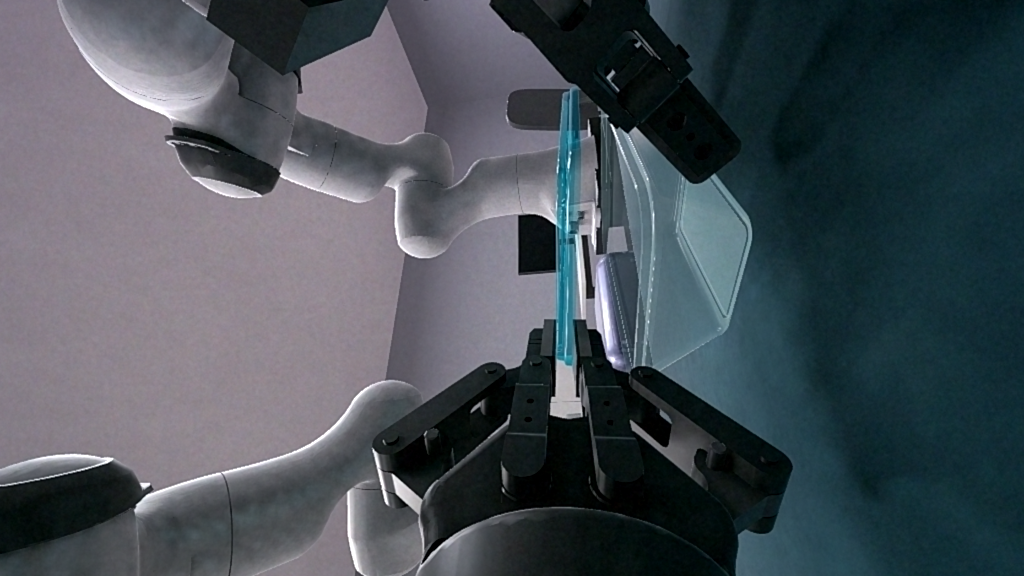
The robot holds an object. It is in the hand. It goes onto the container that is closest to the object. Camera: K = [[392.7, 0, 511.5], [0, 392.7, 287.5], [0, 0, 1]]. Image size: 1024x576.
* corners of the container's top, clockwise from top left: [601, 95], [645, 206], [632, 399], [602, 247]
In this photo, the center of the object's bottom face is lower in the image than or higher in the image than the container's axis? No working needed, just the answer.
higher
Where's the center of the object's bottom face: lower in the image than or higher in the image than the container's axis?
higher
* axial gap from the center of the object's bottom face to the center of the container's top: 21 mm
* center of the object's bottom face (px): [575, 221]
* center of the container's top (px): [615, 235]
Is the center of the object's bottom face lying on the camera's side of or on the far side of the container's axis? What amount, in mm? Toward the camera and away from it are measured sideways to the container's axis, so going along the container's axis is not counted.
Unclear from this view: somewhere between 2 mm to the far side and 21 mm to the far side. A closer look or another angle would help.
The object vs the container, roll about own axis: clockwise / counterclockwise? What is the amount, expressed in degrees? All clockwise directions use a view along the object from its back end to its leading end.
counterclockwise, 1°
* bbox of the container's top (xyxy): [601, 95, 645, 399]
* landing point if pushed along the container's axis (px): [613, 218]
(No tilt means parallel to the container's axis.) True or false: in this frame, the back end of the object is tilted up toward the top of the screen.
True
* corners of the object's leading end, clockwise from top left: [577, 78], [582, 173], [572, 391], [572, 241]
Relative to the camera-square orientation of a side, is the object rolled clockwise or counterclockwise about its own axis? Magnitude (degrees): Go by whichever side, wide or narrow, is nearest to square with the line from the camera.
clockwise, 29°
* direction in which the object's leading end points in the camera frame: [0.99, 0.02, -0.14]
